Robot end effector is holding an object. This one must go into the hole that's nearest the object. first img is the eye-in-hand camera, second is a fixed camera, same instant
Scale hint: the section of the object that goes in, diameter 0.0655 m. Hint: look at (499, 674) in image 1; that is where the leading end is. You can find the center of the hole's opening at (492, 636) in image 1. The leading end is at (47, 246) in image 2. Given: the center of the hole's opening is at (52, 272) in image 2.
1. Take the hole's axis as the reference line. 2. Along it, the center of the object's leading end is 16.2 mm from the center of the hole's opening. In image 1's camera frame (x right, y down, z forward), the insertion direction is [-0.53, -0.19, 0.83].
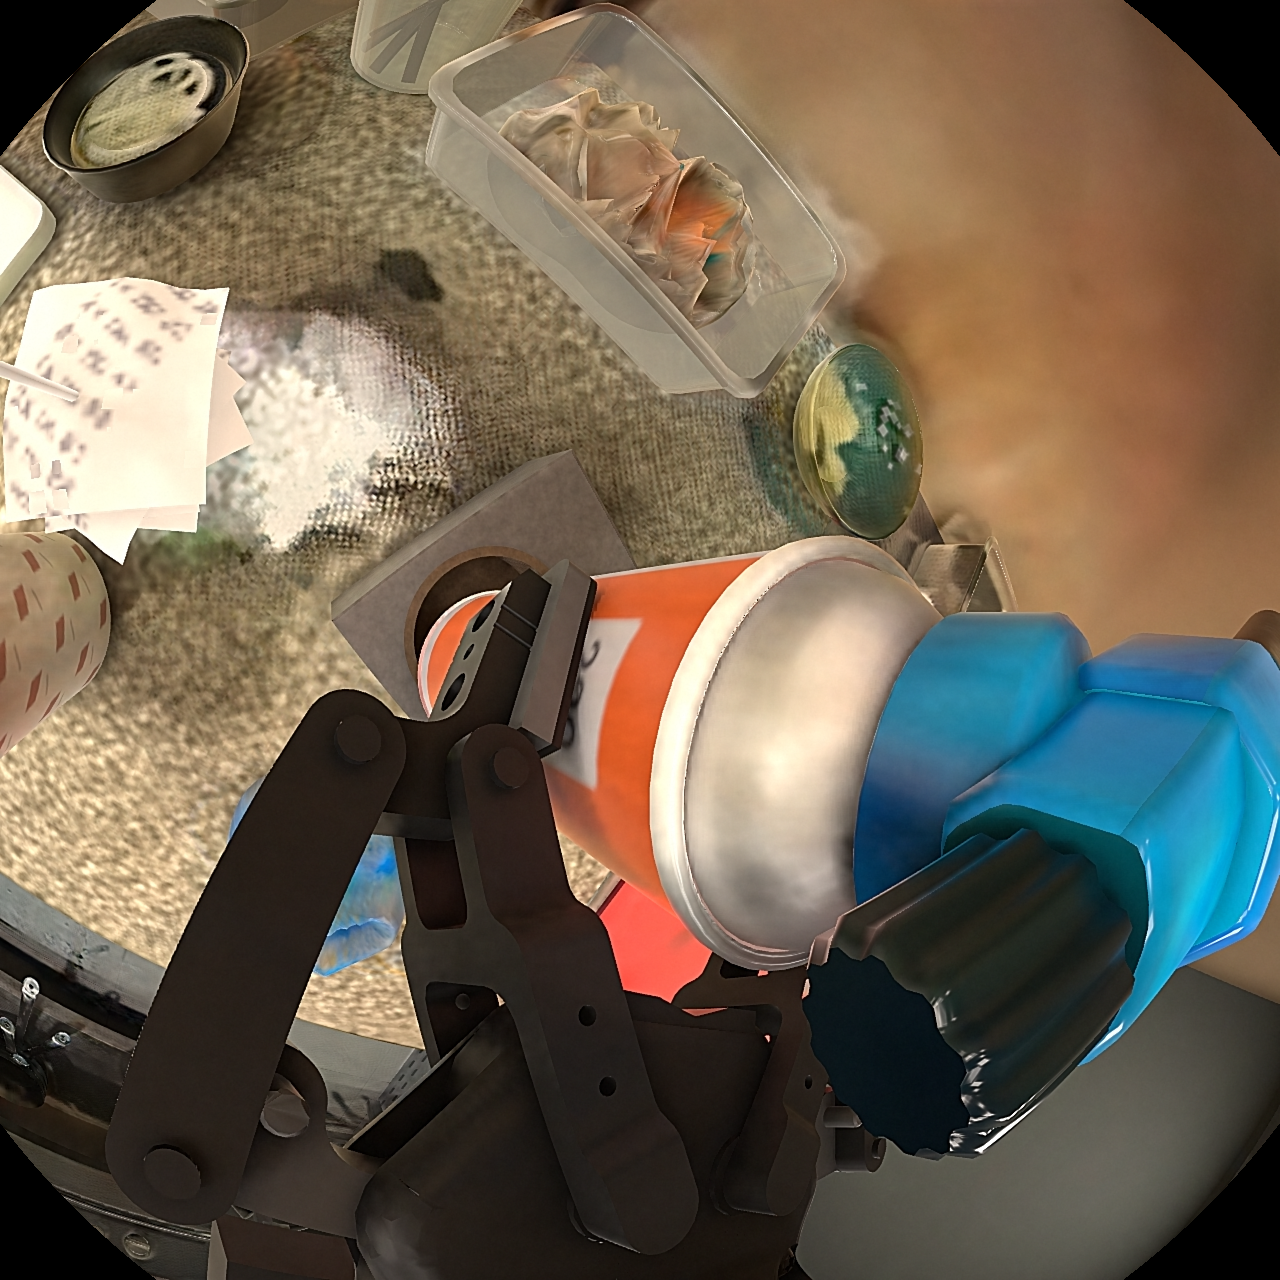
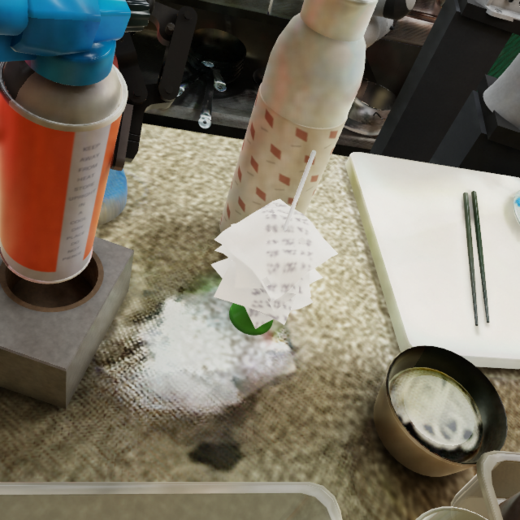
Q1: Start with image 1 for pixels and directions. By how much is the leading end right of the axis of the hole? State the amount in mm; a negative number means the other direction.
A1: -3
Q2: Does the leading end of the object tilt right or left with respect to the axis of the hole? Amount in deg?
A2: 1° left
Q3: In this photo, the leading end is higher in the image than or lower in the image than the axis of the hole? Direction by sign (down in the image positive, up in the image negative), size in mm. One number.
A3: 12
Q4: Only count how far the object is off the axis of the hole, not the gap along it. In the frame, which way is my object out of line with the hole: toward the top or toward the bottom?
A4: bottom
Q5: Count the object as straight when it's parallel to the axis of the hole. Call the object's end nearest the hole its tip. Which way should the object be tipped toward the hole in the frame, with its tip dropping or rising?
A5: rising
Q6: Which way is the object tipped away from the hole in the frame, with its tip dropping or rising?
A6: dropping
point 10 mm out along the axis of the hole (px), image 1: (499, 641)
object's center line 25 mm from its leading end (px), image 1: (521, 681)
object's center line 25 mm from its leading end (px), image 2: (49, 227)
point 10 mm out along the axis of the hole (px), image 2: (52, 263)
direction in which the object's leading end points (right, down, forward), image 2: [-0.35, 0.53, 0.77]
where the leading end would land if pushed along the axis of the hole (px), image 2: (47, 260)
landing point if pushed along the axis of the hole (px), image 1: (488, 665)
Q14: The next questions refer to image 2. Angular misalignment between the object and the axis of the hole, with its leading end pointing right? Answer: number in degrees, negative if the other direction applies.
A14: -4
